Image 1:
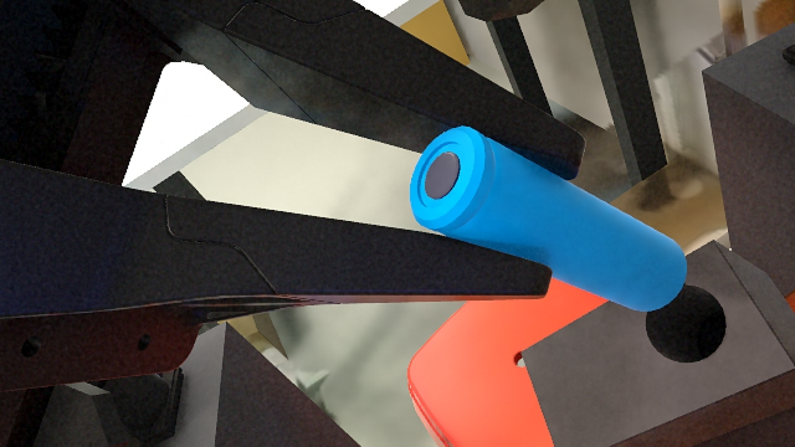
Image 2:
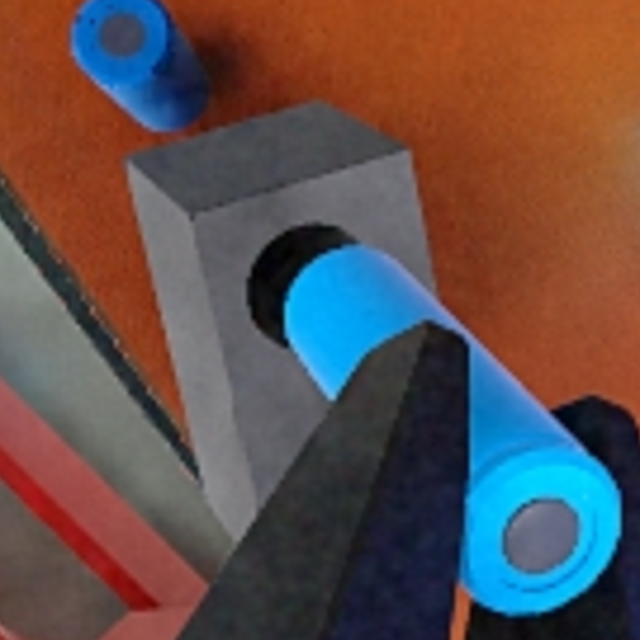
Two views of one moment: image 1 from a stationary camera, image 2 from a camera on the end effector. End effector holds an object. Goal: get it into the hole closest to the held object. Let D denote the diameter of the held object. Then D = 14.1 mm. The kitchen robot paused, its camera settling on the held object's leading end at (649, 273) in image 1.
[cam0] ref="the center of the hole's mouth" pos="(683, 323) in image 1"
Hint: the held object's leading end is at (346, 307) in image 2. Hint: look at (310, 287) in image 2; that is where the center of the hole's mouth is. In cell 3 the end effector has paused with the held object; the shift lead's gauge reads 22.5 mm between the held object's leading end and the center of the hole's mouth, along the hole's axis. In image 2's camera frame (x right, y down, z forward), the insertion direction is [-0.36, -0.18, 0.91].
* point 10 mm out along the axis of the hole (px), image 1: (661, 314)
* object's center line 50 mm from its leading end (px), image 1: (440, 174)
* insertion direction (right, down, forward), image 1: [0.74, 0.27, 0.61]
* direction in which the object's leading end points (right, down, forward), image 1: [0.78, 0.30, 0.54]
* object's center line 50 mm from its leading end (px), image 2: (543, 538)
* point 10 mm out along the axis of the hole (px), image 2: (340, 311)
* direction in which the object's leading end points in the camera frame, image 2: [-0.31, -0.24, 0.92]
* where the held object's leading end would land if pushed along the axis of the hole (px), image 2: (278, 251)
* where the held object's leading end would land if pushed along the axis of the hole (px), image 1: (701, 297)

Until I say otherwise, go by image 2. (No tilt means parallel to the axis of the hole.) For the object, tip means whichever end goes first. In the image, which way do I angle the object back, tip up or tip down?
Tip down

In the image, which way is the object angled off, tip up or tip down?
Tip up

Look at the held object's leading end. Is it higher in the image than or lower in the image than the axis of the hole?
higher

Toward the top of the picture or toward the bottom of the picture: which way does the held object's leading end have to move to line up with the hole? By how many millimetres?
down, 5 mm

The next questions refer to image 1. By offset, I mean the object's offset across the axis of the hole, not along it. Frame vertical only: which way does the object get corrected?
Toward the bottom

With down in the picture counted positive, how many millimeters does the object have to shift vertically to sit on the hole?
6 mm
